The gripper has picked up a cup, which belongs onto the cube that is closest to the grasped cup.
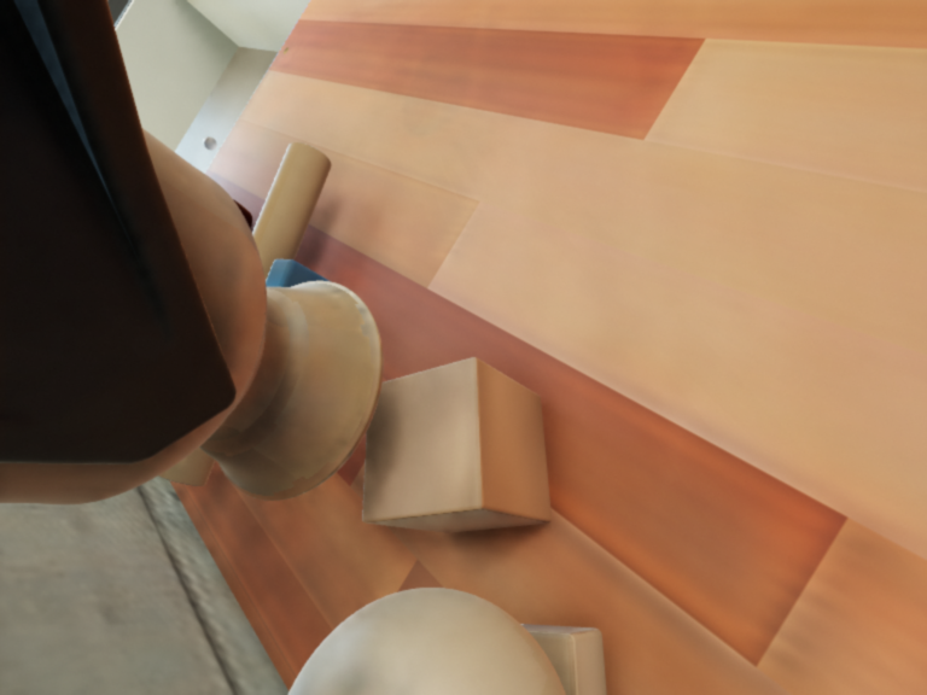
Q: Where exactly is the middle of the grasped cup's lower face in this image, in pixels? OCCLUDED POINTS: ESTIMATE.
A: (297, 387)

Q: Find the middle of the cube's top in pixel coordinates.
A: (418, 439)

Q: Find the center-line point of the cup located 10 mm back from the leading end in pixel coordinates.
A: (255, 372)

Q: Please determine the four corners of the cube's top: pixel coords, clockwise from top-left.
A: (368, 383), (477, 355), (481, 510), (360, 522)

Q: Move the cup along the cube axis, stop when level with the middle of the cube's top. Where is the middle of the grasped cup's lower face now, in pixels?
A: (369, 412)

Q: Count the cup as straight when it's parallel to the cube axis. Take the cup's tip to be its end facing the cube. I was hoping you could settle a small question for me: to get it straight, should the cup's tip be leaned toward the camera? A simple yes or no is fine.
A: Yes

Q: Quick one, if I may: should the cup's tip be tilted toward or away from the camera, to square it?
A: Toward

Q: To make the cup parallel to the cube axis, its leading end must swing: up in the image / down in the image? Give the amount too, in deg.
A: 0°

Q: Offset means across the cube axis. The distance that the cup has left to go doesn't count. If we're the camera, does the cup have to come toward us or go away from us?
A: toward us

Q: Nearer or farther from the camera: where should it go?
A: nearer

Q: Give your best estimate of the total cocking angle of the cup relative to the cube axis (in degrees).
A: 5

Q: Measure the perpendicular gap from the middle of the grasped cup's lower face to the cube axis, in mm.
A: 15.5
